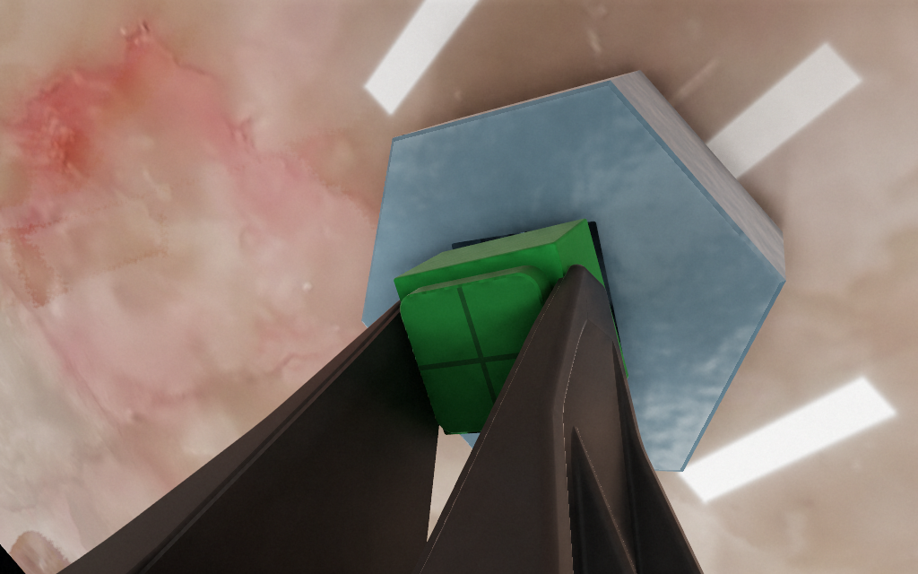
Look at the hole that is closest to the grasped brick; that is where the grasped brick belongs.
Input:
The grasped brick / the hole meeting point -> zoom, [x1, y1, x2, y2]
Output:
[440, 40, 760, 360]
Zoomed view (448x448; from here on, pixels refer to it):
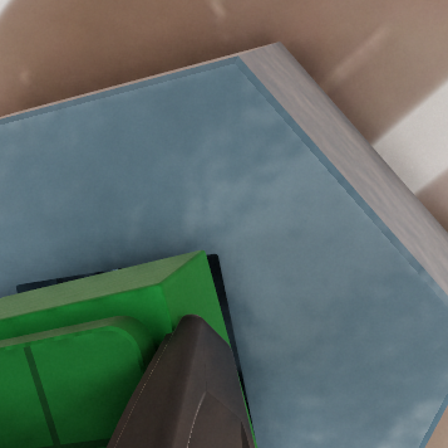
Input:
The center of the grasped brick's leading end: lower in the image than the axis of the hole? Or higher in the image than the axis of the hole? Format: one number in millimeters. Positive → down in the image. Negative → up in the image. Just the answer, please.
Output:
-2.9
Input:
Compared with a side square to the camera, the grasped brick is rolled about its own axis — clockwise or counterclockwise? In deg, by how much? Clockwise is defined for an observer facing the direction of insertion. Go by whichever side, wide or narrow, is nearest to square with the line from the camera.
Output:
Clockwise, 31.9°
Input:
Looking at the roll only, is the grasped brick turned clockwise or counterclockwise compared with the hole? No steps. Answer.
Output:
Counterclockwise
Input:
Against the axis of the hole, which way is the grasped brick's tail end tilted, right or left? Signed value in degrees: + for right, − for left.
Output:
-1.1
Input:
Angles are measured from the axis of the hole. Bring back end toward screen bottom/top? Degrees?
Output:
Toward screen bottom, 3.1°
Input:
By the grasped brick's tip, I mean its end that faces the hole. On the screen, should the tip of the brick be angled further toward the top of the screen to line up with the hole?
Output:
Yes
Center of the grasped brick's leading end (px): (127, 381)
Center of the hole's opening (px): (134, 371)
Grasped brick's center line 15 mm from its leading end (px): (87, 420)
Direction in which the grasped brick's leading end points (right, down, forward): [0.44, -0.30, 0.85]
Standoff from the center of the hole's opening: 9.7 mm
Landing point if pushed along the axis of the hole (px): (148, 356)
